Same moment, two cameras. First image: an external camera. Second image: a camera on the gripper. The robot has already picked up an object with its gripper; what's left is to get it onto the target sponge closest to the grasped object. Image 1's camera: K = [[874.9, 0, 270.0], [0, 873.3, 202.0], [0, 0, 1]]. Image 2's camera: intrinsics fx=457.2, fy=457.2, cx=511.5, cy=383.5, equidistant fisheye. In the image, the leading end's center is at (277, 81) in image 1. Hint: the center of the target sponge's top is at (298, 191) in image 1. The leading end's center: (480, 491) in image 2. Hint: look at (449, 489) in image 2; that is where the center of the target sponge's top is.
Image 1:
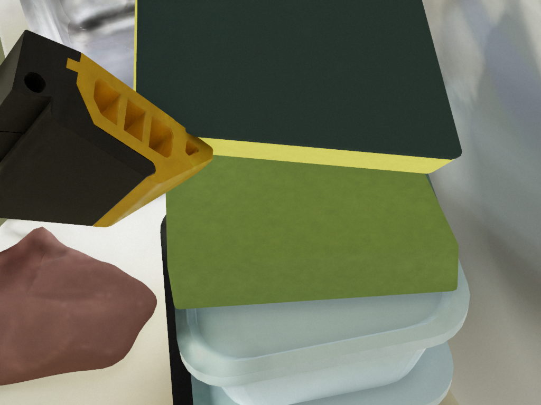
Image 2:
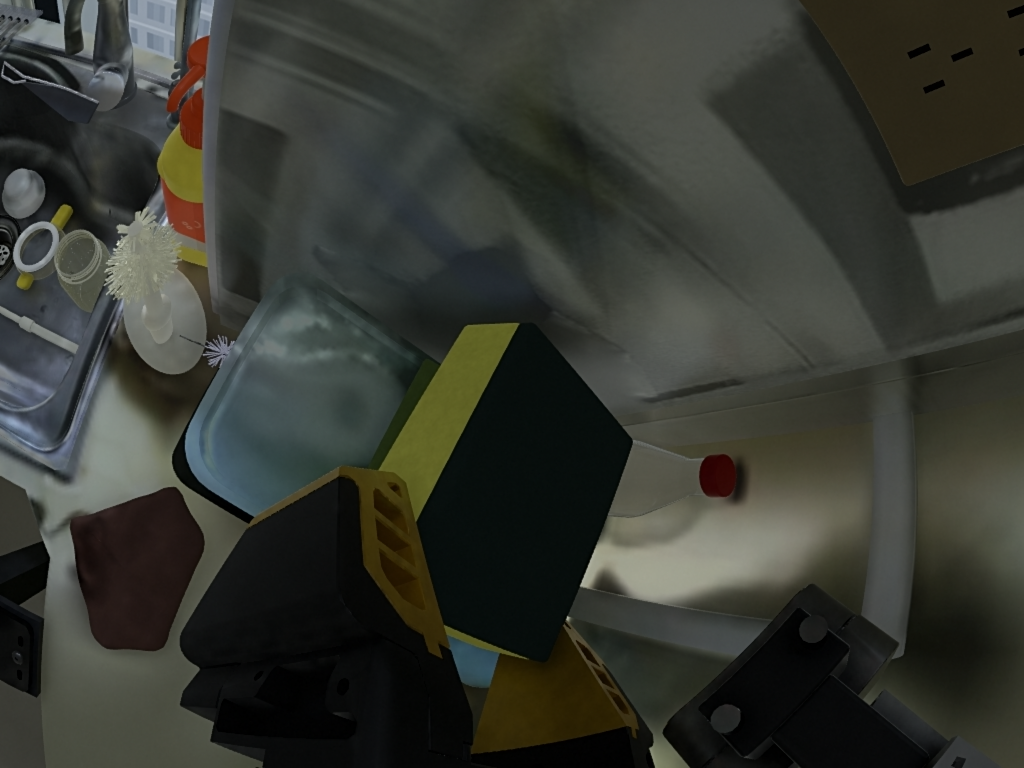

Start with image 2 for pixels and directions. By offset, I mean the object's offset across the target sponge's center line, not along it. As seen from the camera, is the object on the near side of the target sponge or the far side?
near

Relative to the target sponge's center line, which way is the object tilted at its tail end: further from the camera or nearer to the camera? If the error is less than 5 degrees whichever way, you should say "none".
Further

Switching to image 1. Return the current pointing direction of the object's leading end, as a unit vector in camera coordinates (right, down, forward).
[-0.08, 0.50, 0.86]

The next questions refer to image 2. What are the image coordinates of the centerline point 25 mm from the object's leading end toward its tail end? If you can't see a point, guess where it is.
(534, 494)

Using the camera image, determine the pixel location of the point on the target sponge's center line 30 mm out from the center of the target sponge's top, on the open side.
(481, 491)

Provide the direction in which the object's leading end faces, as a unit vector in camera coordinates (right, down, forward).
[-0.74, 0.13, 0.66]

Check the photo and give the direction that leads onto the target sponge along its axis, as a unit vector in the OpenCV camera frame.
[-0.55, 0.17, 0.82]

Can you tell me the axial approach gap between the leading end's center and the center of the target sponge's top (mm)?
49 mm

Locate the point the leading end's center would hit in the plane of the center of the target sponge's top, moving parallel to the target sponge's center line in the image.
(427, 488)

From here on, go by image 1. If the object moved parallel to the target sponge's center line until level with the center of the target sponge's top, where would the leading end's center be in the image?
(282, 175)

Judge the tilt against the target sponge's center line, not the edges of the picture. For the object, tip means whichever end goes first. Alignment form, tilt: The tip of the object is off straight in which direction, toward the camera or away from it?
The tip is off straight by 12° away from the camera.

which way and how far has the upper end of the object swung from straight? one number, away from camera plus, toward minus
-12°
